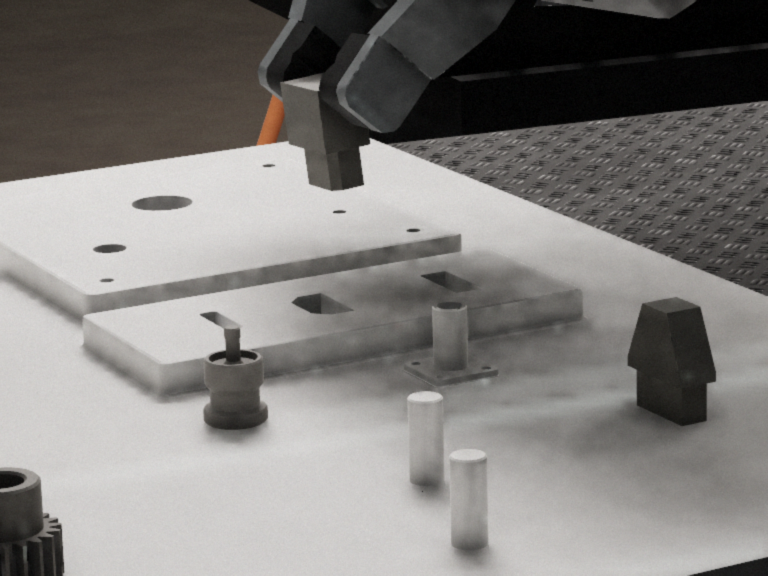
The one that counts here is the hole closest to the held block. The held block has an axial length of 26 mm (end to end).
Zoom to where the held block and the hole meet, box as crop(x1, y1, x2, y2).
crop(210, 50, 580, 420)
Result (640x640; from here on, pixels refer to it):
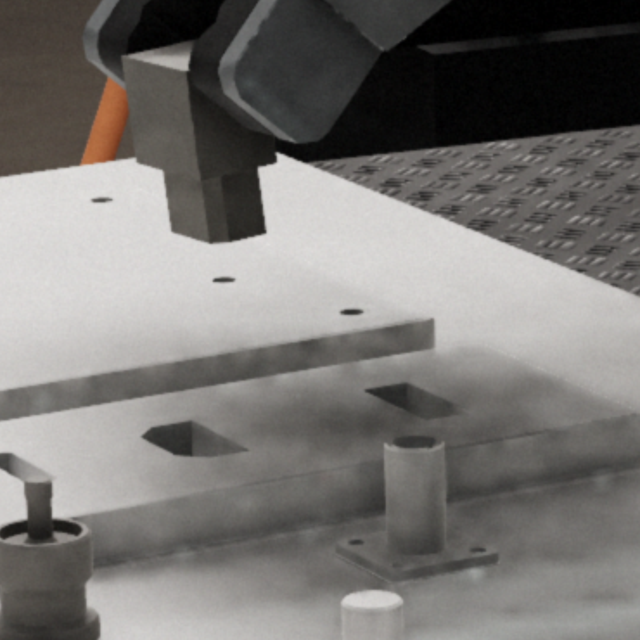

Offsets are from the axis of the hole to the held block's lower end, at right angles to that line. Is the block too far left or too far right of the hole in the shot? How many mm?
Right, 5 mm

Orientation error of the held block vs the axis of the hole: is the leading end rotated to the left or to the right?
Right

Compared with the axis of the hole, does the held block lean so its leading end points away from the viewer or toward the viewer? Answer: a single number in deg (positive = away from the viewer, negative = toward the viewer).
-2

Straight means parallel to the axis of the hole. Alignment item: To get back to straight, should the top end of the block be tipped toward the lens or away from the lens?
The top end should be tipped 2° toward the lens.

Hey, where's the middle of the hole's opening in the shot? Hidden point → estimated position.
[190, 440]

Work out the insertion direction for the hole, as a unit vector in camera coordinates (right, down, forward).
[0.03, 0.96, 0.27]

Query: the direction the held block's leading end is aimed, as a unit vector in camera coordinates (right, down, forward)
[0.13, 0.96, 0.25]

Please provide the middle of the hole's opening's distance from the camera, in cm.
74.2 cm

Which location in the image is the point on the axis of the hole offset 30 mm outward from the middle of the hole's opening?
[182, 238]

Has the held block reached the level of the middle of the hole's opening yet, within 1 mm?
No

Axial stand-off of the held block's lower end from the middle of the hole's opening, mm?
31 mm

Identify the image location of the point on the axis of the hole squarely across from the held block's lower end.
[182, 232]

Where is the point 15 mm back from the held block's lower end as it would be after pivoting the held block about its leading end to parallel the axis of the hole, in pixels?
[212, 129]
